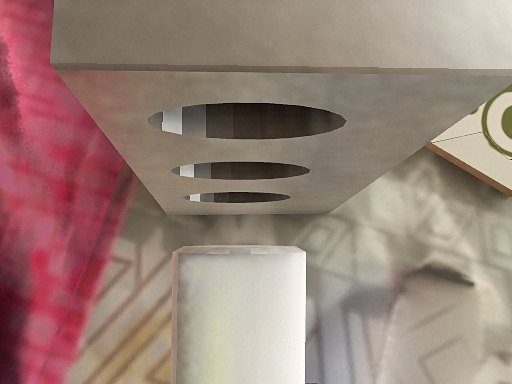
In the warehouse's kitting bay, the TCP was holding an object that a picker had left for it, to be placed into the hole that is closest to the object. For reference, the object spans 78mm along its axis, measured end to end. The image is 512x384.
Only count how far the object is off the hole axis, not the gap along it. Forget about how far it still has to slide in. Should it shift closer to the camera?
Yes

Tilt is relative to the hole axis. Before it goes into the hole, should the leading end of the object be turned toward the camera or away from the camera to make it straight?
away

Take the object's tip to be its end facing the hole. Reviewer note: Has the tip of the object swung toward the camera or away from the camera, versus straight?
The tip has swung 10° toward the camera.
